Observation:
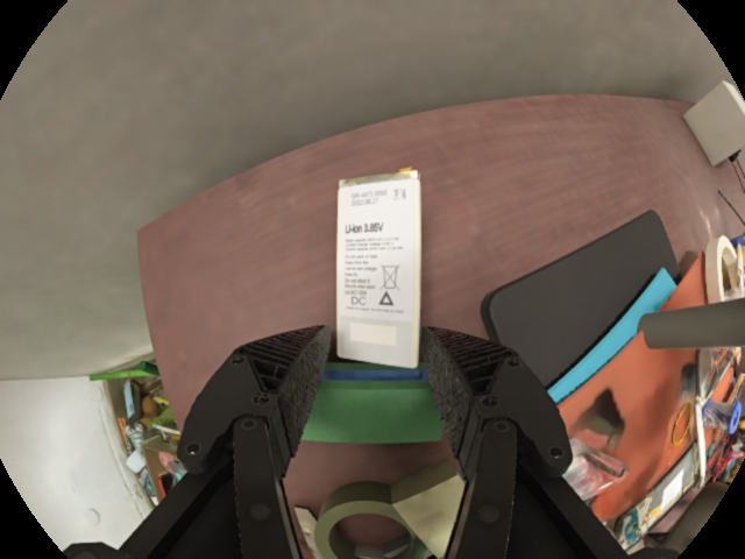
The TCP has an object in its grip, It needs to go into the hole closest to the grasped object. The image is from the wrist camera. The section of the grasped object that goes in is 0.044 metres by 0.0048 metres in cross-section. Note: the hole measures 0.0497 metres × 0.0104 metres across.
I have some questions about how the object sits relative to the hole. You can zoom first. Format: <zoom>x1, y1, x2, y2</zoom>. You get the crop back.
<zoom>190, 140, 500, 450</zoom>
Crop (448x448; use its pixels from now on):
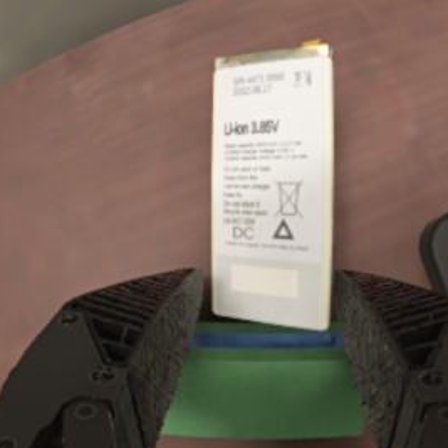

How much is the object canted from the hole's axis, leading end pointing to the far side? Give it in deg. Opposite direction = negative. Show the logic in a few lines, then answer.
If it were straight, the object would be seen about 62° from end-on
It's seen about 71° from end-on
Its rear end leans 71 - 62 = 9° to the far side, so its leading end points to the near side
So: -9

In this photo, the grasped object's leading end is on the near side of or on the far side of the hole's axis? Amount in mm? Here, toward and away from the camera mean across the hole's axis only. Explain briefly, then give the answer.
Leading end at [267, 322], hole at [266, 340]
Gap along the axis ≈ 7.7 mm
Pushed straight in, it lands at [268, 341]
Its miss has a component of 0.6 px to the near side
Scale that way ≈ 1.4 px/mm
Offset = 0.6 / 1.4 = 0.4 mm
So: 0.4 mm to the near side

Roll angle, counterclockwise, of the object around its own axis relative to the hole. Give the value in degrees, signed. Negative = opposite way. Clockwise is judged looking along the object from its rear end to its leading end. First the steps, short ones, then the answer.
Across its leading end, its midline runs from [214, 313] to [328, 330]
Matched to the hole, that would run from [205, 320] to [329, 322]
So it's rolled about 24° clockwise
So: -24

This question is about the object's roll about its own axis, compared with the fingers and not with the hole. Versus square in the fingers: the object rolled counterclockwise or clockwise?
clockwise

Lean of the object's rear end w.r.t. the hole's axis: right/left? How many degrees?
1° right

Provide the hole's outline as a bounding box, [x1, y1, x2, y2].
[195, 332, 337, 346]

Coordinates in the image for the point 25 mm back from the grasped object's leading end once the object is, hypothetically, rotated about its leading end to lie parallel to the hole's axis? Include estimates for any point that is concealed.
[267, 255]
